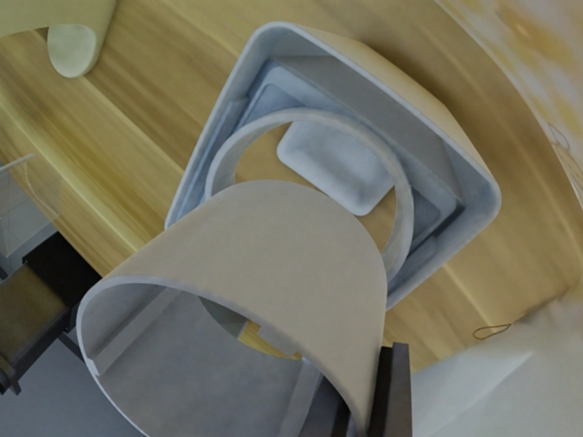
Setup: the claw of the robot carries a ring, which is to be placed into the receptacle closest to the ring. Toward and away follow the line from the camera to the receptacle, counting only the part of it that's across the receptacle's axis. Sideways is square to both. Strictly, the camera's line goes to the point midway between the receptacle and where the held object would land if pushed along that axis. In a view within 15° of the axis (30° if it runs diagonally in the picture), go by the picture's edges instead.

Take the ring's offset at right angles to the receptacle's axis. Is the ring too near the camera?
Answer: No

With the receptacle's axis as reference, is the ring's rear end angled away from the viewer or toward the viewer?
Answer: Toward

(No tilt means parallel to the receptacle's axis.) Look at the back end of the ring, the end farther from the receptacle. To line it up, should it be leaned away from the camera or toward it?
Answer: Away

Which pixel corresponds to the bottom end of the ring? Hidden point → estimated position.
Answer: (277, 285)

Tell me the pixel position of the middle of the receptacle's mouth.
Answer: (304, 218)

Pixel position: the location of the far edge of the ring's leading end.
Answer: (240, 344)

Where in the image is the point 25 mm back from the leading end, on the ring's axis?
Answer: (253, 325)

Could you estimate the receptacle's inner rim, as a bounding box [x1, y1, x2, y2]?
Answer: [162, 15, 507, 353]

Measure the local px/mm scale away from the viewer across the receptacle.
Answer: 2.3

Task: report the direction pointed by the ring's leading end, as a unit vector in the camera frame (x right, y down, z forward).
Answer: [0.27, -0.49, 0.82]

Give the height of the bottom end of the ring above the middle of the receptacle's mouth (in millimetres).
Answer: 15

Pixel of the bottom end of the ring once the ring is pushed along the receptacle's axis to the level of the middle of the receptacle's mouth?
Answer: (290, 263)

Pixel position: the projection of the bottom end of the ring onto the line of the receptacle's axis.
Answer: (291, 238)

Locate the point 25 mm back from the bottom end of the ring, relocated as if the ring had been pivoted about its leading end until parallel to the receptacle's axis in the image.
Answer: (251, 329)

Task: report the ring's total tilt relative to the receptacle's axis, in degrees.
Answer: 5
